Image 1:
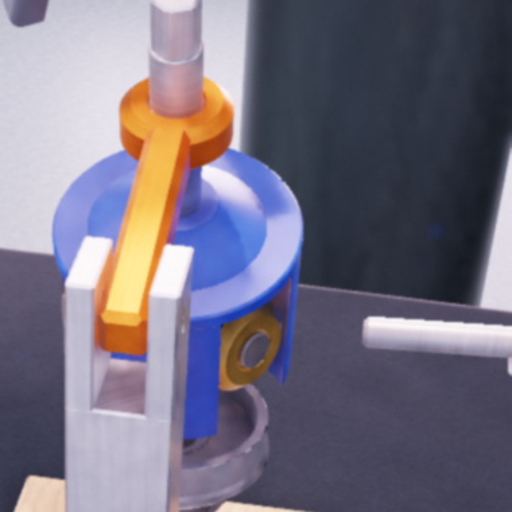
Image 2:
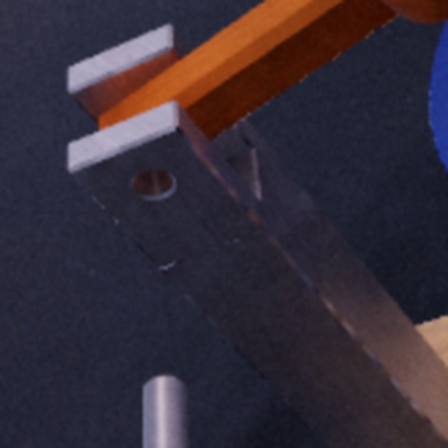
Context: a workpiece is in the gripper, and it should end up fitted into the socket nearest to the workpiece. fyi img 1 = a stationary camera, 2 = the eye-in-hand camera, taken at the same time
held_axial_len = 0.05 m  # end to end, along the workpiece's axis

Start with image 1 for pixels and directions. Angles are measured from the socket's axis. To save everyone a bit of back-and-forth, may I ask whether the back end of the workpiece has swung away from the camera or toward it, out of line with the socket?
Toward
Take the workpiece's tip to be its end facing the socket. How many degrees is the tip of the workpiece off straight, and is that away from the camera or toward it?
2°, away from the camera
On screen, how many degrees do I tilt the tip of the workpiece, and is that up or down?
3°, up
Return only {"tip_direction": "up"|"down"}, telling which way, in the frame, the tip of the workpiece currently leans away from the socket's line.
{"tip_direction": "down"}
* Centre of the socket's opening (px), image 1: (184, 314)
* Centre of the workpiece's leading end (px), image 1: (362, 331)
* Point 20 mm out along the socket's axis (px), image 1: (284, 326)
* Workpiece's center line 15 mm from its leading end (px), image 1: (442, 337)
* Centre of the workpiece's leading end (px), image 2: (164, 384)
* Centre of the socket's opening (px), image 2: (153, 184)
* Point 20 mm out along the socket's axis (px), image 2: (157, 293)
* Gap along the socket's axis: 35 mm
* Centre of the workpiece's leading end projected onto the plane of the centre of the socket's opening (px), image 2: (155, 181)
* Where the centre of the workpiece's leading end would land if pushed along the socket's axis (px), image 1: (184, 311)
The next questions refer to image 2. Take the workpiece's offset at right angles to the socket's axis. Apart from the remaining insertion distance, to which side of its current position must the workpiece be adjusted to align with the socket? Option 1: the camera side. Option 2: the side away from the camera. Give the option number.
2
